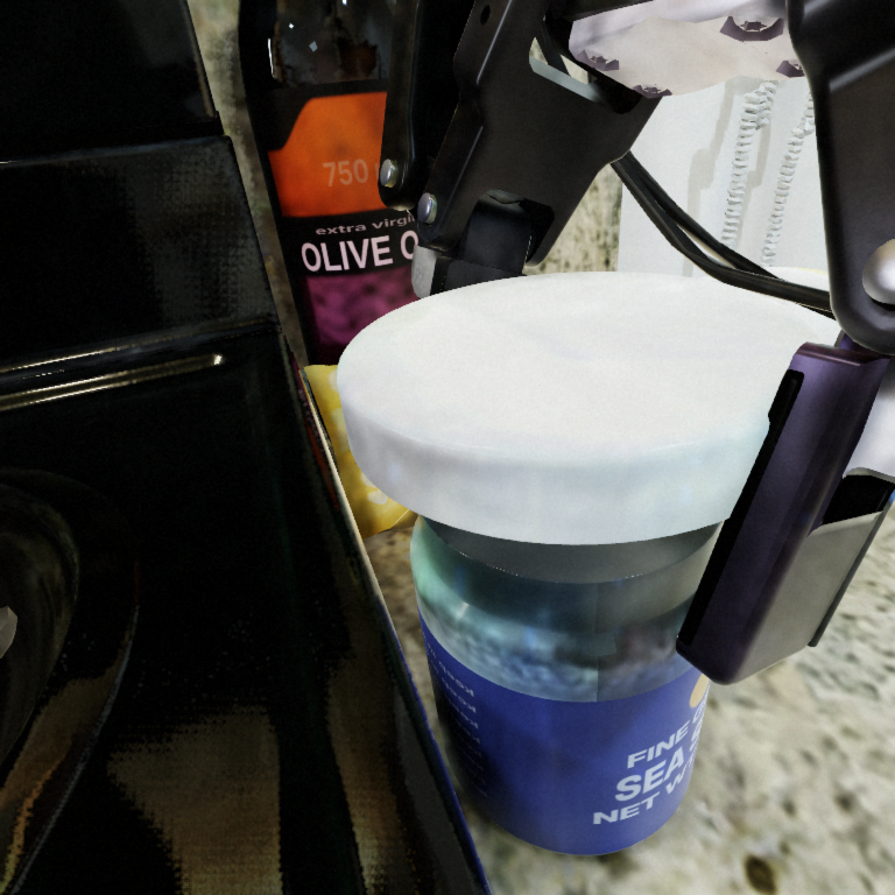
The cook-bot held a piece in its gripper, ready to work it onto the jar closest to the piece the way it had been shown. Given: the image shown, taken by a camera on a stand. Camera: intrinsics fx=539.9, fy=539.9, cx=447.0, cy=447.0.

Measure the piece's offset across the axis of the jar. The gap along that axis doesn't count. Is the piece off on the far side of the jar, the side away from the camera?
No
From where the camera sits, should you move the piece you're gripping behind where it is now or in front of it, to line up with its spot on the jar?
Behind
